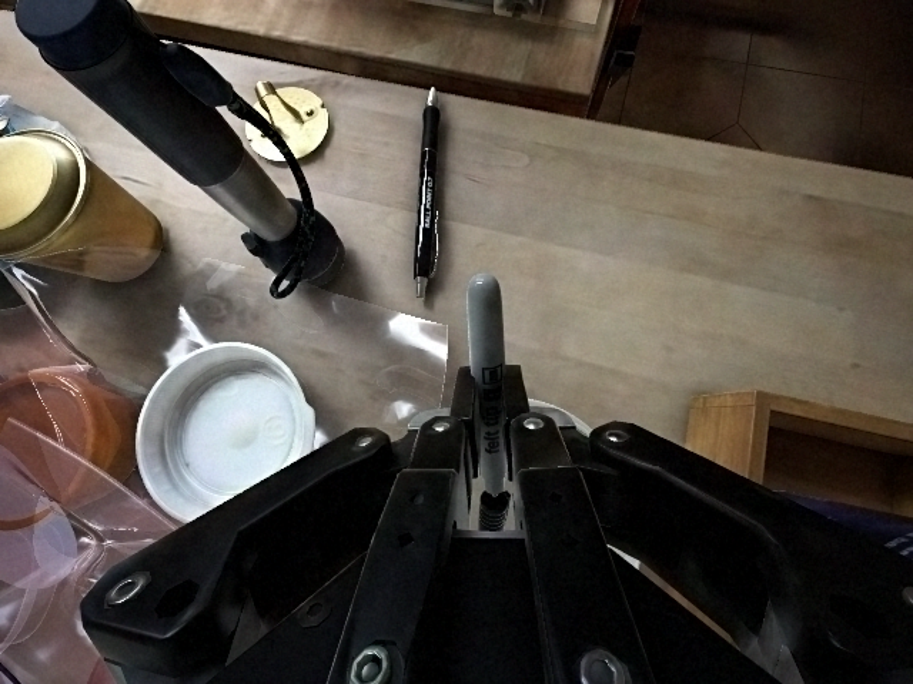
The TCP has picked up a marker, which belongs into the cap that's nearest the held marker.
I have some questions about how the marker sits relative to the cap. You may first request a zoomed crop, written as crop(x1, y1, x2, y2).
crop(410, 410, 560, 560)
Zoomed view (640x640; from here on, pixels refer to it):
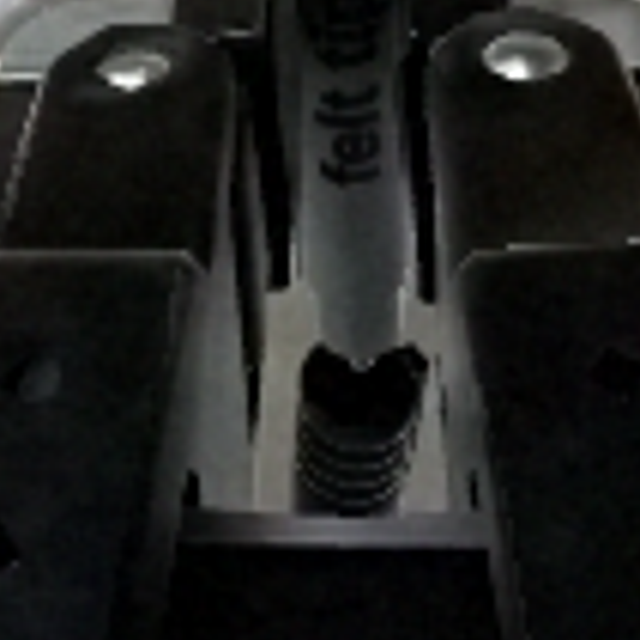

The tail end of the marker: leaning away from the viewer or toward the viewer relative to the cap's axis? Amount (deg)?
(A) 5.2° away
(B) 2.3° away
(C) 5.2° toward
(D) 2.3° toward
D

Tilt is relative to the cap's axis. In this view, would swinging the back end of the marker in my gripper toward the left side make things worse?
Yes

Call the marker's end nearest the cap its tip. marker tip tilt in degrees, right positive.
5.7

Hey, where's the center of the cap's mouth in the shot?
(358, 380)

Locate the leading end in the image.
(361, 363)

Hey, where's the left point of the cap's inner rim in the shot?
(306, 371)

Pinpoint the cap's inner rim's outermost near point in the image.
(353, 428)

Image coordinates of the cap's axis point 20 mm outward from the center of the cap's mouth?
(373, 252)

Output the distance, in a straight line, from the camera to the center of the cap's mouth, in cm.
18.6 cm

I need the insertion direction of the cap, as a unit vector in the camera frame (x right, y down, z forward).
[-0.02, 0.84, 0.54]

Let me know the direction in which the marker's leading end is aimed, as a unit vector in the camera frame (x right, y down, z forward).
[0.09, 0.83, 0.56]

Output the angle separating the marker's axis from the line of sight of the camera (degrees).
34.3

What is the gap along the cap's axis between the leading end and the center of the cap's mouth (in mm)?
2.8

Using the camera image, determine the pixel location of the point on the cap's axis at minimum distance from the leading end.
(360, 364)

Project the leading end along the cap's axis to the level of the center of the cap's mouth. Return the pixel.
(359, 380)

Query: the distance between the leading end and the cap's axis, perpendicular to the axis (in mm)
0.1
